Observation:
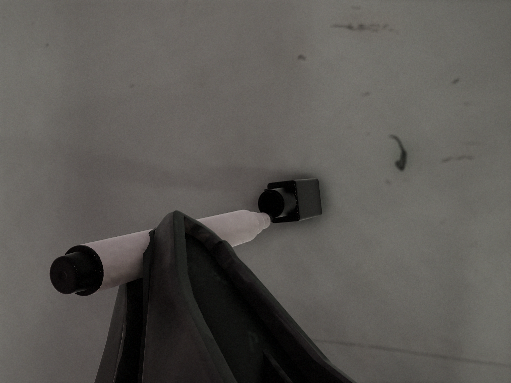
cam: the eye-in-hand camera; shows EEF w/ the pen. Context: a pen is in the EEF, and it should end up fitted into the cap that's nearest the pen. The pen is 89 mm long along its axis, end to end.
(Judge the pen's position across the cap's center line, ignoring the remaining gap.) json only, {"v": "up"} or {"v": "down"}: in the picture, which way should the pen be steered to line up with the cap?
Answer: {"v": "up"}
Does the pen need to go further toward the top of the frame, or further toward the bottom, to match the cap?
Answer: Further toward the top
